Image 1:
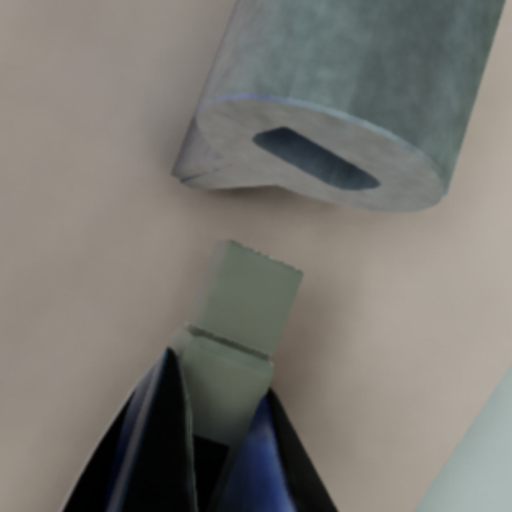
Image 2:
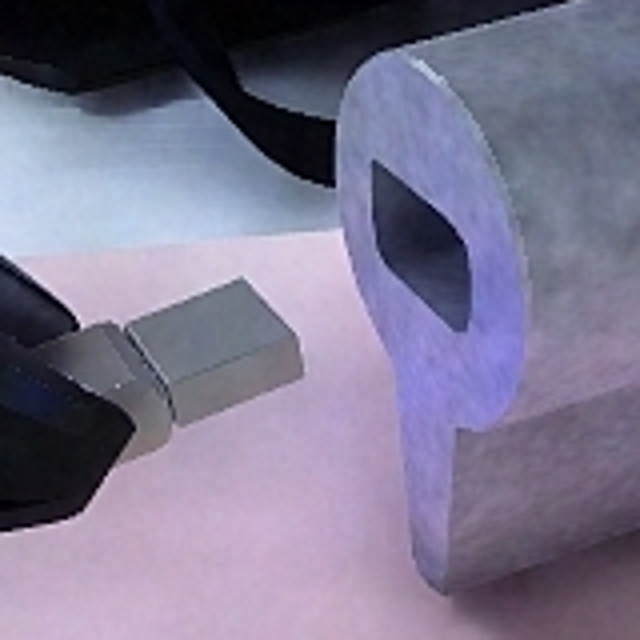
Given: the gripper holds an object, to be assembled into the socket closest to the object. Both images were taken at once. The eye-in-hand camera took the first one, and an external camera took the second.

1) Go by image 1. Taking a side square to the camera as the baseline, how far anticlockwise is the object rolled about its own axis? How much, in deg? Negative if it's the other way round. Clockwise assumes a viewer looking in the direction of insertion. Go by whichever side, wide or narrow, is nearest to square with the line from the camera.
-27
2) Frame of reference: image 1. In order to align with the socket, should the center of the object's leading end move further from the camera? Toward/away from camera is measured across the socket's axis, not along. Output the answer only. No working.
No
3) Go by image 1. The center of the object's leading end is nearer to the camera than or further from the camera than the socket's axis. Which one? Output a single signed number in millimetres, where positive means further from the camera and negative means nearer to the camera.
3.1
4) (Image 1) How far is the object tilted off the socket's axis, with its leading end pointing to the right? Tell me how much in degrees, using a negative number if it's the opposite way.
2
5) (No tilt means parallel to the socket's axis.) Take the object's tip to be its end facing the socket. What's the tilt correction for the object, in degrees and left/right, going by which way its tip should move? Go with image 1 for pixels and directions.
2° left
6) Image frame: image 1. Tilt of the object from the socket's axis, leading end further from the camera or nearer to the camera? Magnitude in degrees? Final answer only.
Nearer, 5°
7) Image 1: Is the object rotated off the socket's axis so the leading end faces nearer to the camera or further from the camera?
Nearer
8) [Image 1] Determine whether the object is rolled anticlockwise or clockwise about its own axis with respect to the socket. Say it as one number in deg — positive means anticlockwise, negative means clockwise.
2
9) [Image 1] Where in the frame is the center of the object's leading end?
(260, 254)
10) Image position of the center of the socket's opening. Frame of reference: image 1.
(316, 161)
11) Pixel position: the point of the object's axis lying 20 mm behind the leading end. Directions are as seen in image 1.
(205, 399)
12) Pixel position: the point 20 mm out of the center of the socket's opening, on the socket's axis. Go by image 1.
(266, 306)
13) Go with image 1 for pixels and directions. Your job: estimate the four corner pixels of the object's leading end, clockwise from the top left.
(215, 236), (229, 238), (306, 272), (289, 269)
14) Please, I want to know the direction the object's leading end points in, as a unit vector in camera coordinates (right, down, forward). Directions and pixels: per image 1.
[0.36, -0.93, 0.10]
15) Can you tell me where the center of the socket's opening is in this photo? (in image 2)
(418, 247)
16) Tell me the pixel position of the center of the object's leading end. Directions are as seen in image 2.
(274, 324)
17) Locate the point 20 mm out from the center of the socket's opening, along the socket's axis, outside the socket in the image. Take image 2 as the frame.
(203, 311)
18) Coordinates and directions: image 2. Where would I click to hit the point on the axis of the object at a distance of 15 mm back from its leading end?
(116, 388)
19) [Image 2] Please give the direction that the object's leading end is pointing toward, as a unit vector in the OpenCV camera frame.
[0.92, -0.37, 0.14]
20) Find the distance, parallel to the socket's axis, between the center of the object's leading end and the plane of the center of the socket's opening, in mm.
13.4 mm
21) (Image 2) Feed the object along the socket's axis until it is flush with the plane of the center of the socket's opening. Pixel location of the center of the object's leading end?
(413, 282)
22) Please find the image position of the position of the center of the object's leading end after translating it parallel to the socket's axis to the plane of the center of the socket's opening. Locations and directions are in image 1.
(292, 161)
